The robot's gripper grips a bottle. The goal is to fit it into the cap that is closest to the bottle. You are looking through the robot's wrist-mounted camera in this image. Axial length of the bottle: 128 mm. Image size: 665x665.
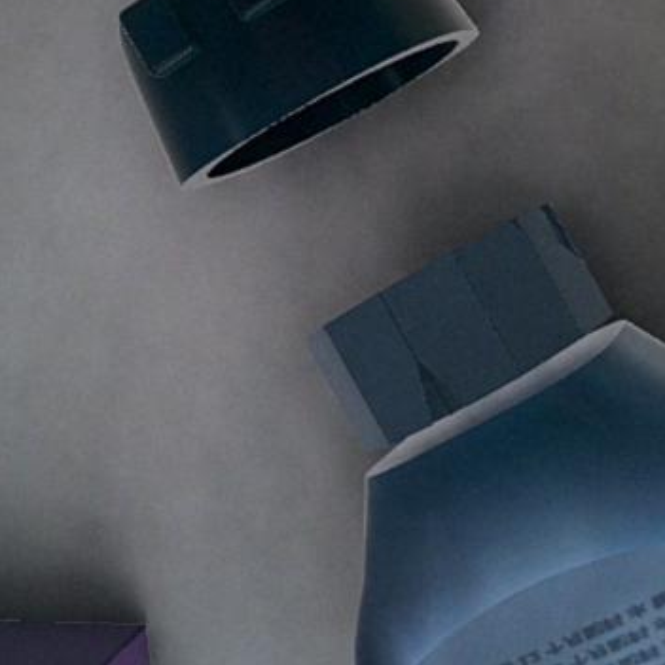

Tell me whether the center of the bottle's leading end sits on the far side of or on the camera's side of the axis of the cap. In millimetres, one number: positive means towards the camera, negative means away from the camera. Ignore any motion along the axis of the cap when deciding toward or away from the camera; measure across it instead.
-2
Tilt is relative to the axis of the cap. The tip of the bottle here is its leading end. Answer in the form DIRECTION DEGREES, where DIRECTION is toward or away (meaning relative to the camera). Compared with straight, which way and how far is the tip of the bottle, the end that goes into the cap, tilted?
away 7
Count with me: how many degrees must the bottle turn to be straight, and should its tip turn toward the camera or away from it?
7 degrees, toward the camera.
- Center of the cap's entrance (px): [335, 109]
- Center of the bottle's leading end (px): [430, 267]
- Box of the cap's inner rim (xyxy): [207, 39, 458, 177]
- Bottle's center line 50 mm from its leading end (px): [623, 618]
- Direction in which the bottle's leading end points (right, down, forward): [-0.49, -0.87, 0.04]
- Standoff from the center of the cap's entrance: 23 mm
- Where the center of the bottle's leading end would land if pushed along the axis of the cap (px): [340, 109]
